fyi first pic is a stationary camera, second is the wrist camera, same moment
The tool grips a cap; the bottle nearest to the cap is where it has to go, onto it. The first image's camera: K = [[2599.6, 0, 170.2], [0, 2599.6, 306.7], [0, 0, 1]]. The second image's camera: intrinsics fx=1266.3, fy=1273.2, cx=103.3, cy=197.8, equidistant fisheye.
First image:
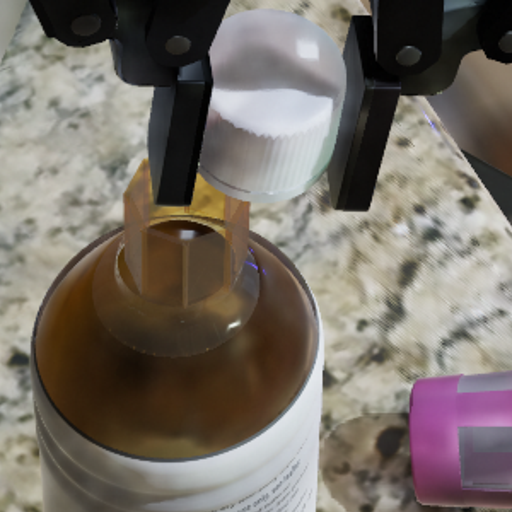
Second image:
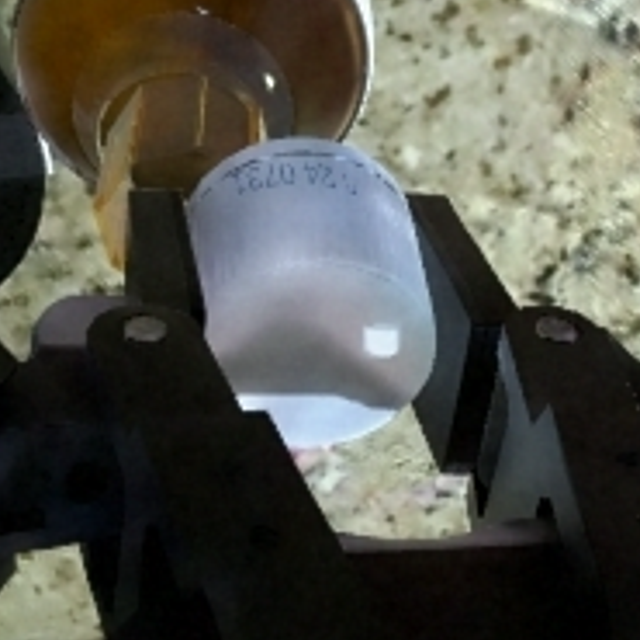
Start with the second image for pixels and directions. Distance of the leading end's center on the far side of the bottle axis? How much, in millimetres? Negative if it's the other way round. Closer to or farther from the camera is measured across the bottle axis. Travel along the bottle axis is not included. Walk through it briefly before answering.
The second image: leading end at (296, 235), bottle at (183, 223)
The first image: leading end at (258, 138), bottle at (186, 194)
Let g be the gap along the axis, d the offset away from the second image's camera, and s the offset to the right in the second image
s ≈ 15.3 mm
In the second image it looks 0.0 mm out along the axis: 0.52 g + 0.85 d - 0.07 s = 0.0
In the first image it looks 11.4 mm out along the axis: 0.6 g - 0.79 d + 0.1 s = 11.4
Solving: g = 10.0 mm, d = -4.9 mm
So: -4.9

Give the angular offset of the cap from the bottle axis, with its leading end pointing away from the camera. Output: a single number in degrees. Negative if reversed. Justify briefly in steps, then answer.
Leading end at (296, 235)
20 mm back along its center line: (306, 338)
If it were straight, that would be at (298, 325)
The difference has a component of 13.3 px away from the camera
At about 6.91 px/mm, that's 13.3 / 6.91 = 1.9 mm
Its back end leans asin(1.9 / 20) = 5° that way, so its leading end points toward the camera
So: -5
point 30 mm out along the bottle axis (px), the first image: (187, 101)
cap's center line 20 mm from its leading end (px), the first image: (268, 82)
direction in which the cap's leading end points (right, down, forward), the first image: [-0.06, 0.49, 0.87]
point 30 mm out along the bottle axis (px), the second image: (169, 352)
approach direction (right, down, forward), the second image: [0.11, -0.50, 0.86]
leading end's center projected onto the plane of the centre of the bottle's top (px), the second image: (294, 197)
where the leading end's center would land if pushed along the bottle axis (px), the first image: (257, 169)
